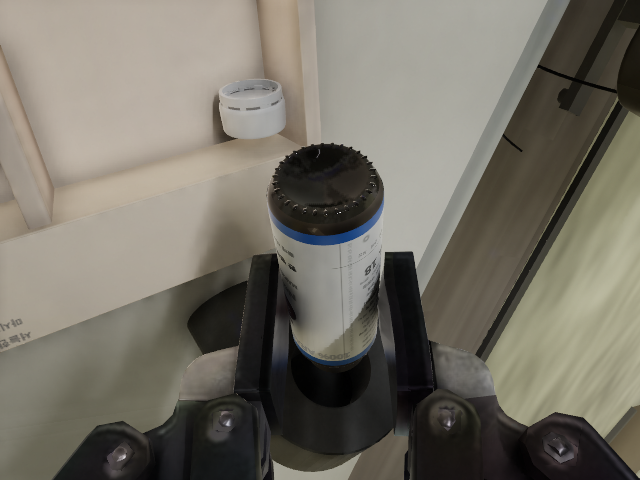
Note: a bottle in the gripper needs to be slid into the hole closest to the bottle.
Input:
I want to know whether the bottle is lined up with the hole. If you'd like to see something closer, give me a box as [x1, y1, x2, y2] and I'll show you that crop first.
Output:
[230, 120, 590, 480]
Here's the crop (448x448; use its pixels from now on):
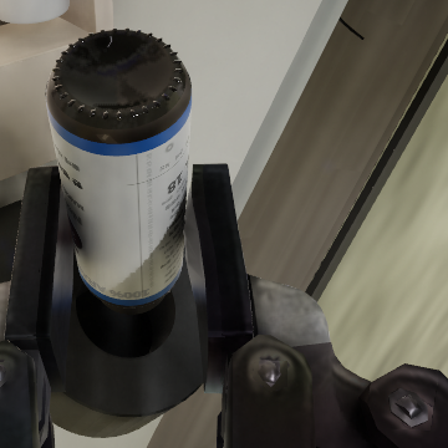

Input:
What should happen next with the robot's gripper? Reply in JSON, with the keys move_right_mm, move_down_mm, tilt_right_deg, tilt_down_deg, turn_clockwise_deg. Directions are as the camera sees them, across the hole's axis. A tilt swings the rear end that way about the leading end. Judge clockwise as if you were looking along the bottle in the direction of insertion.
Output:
{"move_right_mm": 0.4, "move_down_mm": 4.1, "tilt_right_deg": 15, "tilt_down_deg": 8, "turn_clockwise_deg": 0}
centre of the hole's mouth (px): [126, 305]
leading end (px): [131, 279]
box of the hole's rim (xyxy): [75, 257, 175, 357]
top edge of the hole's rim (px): [125, 257]
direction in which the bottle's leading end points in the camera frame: [0.06, 0.63, 0.77]
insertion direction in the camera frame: [-0.20, 0.51, 0.84]
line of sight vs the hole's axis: 22 deg
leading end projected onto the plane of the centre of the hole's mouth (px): [124, 289]
